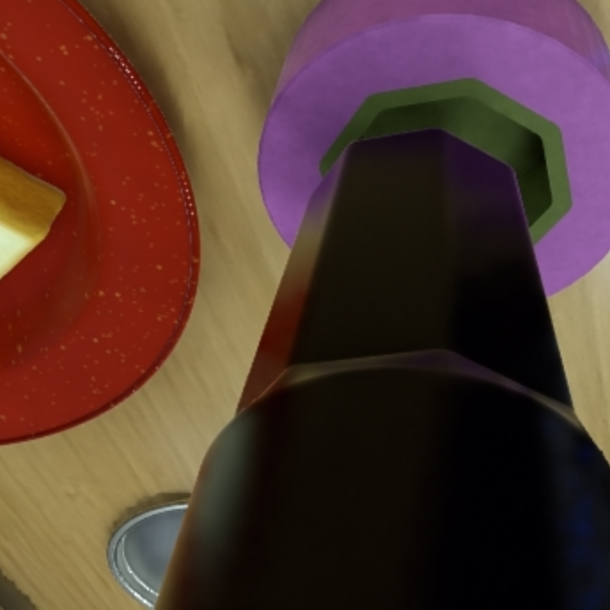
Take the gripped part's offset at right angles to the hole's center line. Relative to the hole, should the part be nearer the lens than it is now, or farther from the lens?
Farther

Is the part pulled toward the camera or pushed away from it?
pulled

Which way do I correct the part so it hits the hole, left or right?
right

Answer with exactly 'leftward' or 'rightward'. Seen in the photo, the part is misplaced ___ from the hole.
leftward

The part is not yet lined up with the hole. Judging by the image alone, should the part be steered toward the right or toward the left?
Toward the right
